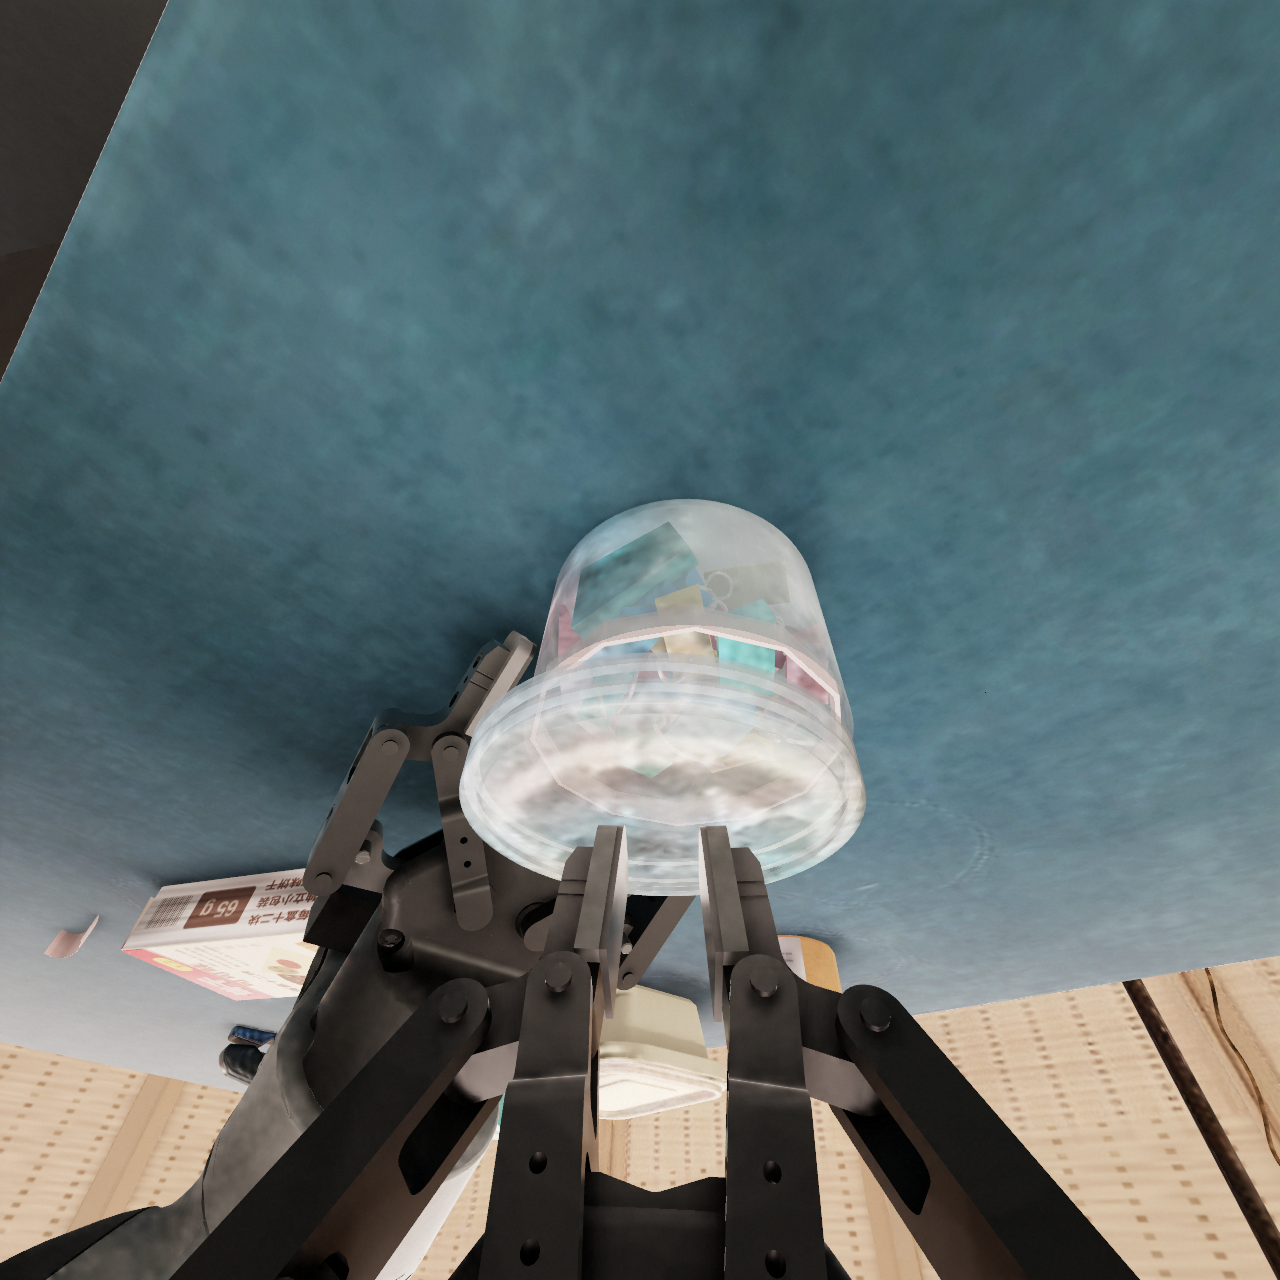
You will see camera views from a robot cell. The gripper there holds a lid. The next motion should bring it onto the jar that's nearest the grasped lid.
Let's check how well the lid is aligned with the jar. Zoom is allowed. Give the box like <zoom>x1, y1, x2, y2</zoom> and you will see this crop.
<zoom>280, 300, 990, 1010</zoom>
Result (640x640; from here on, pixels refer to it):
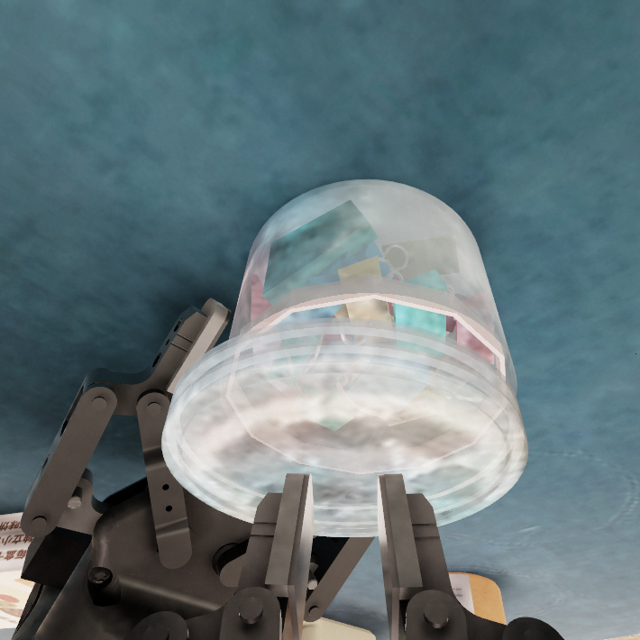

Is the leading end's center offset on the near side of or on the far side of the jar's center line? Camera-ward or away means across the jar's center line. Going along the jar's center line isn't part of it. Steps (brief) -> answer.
Leading end at (342, 431), jar at (367, 399)
Gap along the axis ≈ 17.9 mm
Pushed straight on, it lands at (343, 385)
Its miss has a component of 14.0 px to the near side
Scale that way ≈ 1.92 px/mm
Offset = 14.0 / 1.92 = 7.3 mm
=> near side

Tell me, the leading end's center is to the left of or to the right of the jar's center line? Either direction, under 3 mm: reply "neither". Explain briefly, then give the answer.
Leading end at (342, 431), jar at (367, 399)
Gap along the axis ≈ 17.9 mm
Pushed straight on, it lands at (343, 385)
Its miss has a component of 23.8 px left
Scale that way ≈ 3.05 px/mm
Offset = 23.8 / 3.05 = 7.8 mm
=> left

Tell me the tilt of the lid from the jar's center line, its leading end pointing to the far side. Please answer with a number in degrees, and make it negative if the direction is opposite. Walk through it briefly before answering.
If it were straight, the lid would be seen about 56° from end-on
It's seen about 60° from end-on
Its tail end leans 60 - 56 = 4° to the far side, so its leading end points to the near side
=> -4
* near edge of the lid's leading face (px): (338, 317)
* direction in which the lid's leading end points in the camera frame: [0.03, -0.72, 0.69]
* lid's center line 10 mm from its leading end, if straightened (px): (342, 461)
